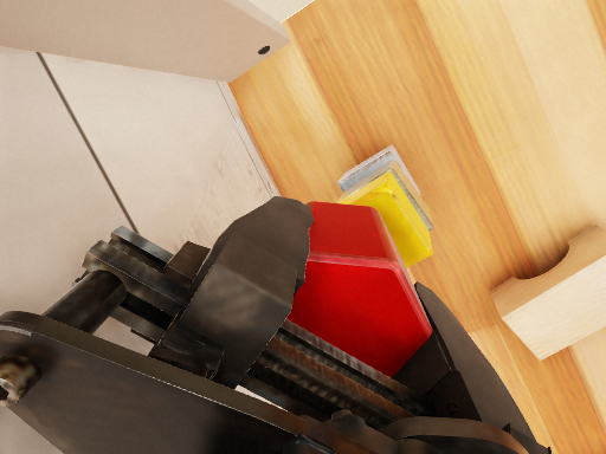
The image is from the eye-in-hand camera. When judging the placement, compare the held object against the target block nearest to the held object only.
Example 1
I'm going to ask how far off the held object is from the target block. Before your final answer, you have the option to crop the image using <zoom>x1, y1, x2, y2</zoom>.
<zoom>230, 140, 480, 390</zoom>
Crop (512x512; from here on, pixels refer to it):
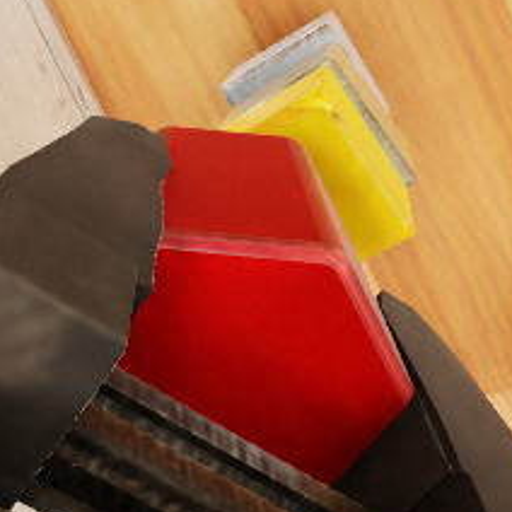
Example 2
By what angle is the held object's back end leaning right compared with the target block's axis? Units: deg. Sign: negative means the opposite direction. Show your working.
Leading end at (217, 242)
30 mm back along its center line: (221, 342)
If it were straight, that would be at (178, 327)
The difference has a component of 46.1 px right
At about 8.07 px/mm, that's 46.1 / 8.07 = 5.7 mm
Its back end leans asin(5.7 / 30) = 11° that way, so its leading end points left
Answer: 11
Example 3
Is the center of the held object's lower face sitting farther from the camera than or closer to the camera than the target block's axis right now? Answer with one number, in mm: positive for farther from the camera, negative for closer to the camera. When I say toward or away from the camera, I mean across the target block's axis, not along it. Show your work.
Leading end at (217, 242), target block at (290, 208)
Gap along the axis ≈ 8.5 mm
Pushed straight on, it lands at (225, 224)
Its miss has a component of 37.5 px farther from the camera
Scale that way ≈ 5.59 px/mm
Offset = 37.5 / 5.59 = 6.7 mm
Answer: 6.7
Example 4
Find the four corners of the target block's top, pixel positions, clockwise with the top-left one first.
(170, 182), (322, 88), (418, 235), (261, 316)
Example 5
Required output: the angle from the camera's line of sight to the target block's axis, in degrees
19 deg
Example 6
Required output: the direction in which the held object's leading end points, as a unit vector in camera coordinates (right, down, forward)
[0.06, -0.34, 0.94]
